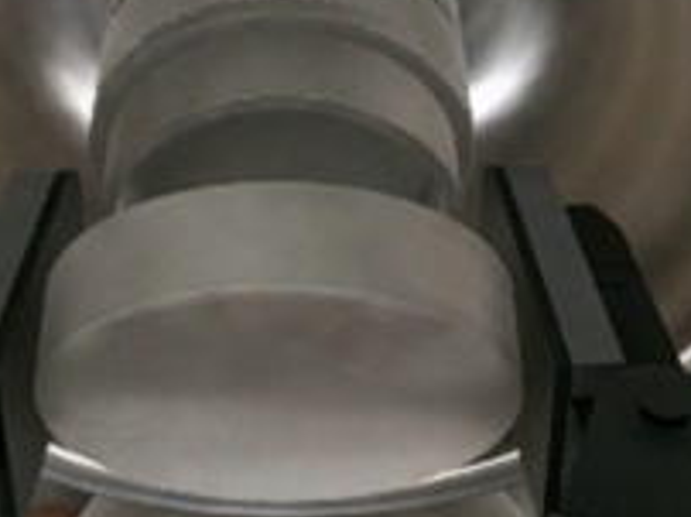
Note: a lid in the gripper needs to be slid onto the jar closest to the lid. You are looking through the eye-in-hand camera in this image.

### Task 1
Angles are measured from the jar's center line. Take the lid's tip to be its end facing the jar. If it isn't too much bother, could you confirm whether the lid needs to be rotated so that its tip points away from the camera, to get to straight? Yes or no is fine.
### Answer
Yes

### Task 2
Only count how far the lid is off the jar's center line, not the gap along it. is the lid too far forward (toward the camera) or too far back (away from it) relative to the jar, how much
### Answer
too far forward, 1.8 mm

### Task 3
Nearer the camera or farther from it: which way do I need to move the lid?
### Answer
Farther from it.
